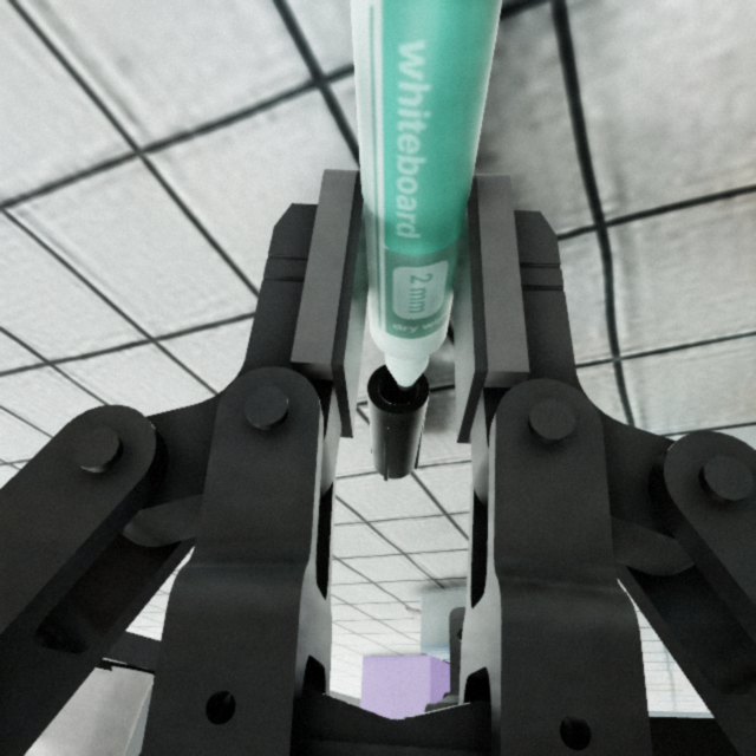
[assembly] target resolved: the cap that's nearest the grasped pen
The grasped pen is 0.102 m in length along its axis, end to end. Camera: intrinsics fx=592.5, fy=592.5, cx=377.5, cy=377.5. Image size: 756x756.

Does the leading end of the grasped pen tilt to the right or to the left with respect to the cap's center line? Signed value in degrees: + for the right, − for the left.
+1
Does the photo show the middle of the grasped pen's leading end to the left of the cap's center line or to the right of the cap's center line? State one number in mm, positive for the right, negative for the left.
+1.7
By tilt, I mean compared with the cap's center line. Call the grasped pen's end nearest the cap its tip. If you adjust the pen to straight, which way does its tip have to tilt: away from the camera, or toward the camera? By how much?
Toward the camera, 7 degrees
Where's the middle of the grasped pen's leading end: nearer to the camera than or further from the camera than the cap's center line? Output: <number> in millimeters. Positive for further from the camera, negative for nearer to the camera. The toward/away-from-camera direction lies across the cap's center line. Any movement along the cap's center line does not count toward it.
-0.3
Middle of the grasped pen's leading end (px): (405, 383)
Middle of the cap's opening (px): (398, 387)
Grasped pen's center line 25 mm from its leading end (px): (408, 332)
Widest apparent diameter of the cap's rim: 40 px
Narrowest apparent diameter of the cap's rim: 34 px
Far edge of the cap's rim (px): (399, 370)
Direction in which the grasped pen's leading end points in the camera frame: [0.02, 0.44, 0.90]
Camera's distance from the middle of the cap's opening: 15.0 cm
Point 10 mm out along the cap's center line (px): (399, 364)
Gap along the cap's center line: 2.2 mm
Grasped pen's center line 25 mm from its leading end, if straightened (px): (410, 319)
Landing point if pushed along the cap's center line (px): (405, 388)
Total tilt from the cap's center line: 7°
